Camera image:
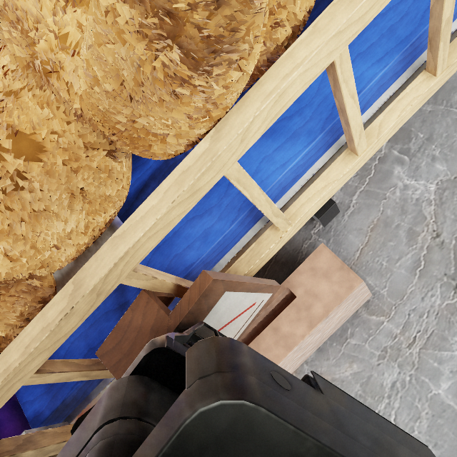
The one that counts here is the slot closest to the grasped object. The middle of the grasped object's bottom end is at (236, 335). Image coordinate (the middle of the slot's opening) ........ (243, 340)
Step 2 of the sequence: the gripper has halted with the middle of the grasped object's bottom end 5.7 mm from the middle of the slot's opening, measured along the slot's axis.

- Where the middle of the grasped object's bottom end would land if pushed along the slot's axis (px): (240, 335)
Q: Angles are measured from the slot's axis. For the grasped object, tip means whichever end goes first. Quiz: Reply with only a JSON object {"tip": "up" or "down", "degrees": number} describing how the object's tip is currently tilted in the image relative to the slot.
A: {"tip": "up", "degrees": 6}
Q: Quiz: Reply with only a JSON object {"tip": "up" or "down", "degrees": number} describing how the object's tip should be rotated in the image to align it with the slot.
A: {"tip": "down", "degrees": 6}
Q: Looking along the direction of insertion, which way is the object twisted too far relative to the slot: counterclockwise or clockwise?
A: counterclockwise
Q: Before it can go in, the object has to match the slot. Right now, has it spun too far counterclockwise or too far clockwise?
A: counterclockwise
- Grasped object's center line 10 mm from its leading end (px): (229, 337)
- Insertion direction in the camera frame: [0.38, 0.26, 0.89]
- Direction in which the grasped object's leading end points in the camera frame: [0.38, 0.15, 0.91]
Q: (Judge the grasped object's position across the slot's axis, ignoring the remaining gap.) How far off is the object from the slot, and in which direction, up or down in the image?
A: 2 mm up
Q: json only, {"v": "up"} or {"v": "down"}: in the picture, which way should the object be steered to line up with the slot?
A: {"v": "down"}
